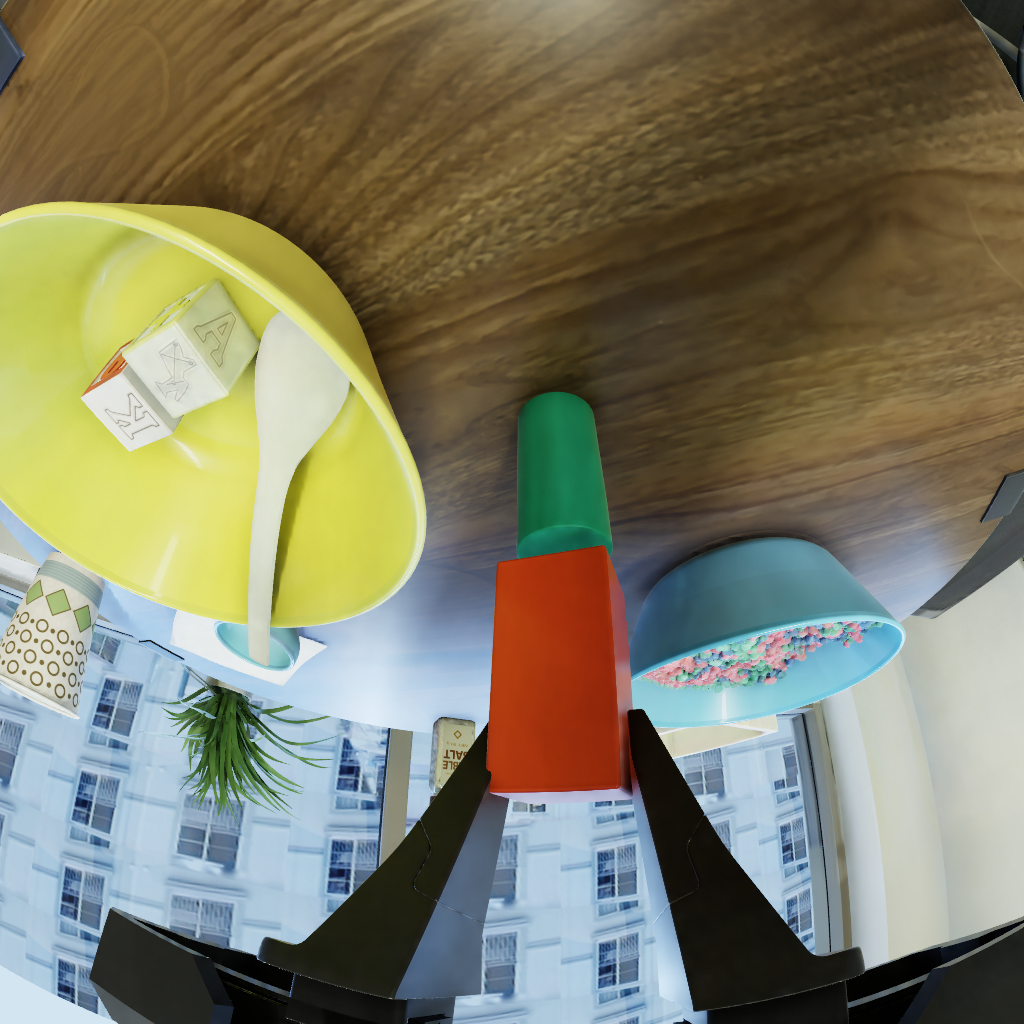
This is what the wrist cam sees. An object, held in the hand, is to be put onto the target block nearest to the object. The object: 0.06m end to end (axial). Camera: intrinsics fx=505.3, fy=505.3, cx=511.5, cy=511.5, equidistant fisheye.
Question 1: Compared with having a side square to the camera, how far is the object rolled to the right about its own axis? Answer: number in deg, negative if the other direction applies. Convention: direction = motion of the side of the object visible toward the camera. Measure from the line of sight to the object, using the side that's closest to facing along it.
-14
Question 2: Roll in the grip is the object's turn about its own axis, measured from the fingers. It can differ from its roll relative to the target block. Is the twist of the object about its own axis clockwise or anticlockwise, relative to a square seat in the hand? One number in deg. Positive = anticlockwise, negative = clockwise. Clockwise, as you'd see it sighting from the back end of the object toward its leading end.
+10
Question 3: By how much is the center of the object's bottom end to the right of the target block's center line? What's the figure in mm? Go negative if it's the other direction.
-0.4
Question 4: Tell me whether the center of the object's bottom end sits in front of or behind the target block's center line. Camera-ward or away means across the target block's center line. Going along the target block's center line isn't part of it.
in front
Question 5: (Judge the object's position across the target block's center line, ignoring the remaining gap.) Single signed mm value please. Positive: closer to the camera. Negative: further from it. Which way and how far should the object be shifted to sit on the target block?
-3.2
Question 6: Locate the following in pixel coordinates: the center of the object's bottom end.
[564, 579]
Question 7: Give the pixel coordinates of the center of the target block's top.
[564, 553]
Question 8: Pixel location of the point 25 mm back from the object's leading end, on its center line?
[566, 663]
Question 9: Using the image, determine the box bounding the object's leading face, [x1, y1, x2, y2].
[495, 541, 624, 608]
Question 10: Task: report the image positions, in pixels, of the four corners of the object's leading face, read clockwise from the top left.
[495, 560], [604, 541], [624, 594], [531, 608]
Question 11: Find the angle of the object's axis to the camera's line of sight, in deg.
60°
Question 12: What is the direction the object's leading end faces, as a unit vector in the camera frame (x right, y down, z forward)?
[0.03, -0.80, 0.60]
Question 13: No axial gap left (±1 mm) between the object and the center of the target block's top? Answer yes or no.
no
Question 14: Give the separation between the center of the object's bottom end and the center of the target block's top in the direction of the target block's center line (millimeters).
10.4 mm
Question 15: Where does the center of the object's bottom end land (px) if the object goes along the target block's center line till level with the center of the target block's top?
[563, 548]
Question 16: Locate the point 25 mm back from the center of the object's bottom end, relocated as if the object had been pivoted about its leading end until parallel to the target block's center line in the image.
[567, 663]
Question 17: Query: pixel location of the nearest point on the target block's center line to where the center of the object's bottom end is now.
[566, 584]
